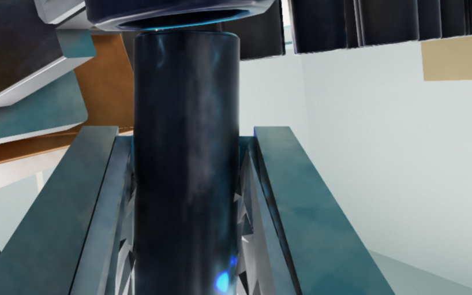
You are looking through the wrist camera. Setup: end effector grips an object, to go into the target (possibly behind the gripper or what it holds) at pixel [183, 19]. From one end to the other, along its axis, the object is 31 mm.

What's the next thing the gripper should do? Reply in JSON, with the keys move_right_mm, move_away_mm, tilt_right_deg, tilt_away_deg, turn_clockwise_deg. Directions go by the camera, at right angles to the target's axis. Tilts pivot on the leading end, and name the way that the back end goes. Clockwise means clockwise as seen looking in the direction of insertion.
{"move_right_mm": -0.2, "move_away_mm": -8.6, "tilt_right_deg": 7, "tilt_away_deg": 3, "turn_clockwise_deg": 0}

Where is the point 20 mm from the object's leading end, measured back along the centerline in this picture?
(186, 203)

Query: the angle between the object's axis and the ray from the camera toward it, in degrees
84

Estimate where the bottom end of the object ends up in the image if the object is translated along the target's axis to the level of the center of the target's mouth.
(185, 26)

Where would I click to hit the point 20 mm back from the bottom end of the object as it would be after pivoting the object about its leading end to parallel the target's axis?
(205, 200)
